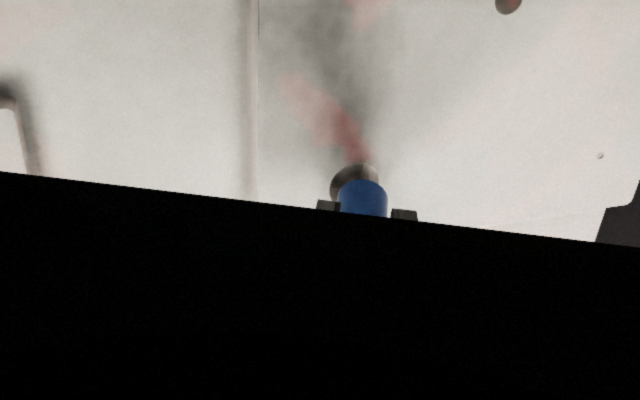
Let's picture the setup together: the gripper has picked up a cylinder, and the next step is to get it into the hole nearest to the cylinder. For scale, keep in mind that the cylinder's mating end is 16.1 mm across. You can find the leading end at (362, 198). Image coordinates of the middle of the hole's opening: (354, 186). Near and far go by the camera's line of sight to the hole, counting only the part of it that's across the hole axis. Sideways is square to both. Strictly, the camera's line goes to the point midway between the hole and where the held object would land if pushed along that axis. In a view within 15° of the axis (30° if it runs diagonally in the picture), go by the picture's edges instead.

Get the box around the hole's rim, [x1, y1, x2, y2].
[329, 163, 378, 208]
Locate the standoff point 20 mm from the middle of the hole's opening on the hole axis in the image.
(378, 219)
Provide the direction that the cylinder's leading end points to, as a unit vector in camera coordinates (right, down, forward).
[0.11, -0.64, 0.76]
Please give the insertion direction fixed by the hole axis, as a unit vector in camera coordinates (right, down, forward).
[-0.31, -0.52, 0.80]
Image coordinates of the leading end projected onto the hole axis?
(362, 197)
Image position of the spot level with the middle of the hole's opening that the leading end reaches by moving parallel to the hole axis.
(355, 187)
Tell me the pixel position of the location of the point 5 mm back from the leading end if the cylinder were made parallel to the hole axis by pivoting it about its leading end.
(368, 206)
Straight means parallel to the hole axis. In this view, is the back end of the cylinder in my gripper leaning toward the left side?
Yes
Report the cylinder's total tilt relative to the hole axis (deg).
25°
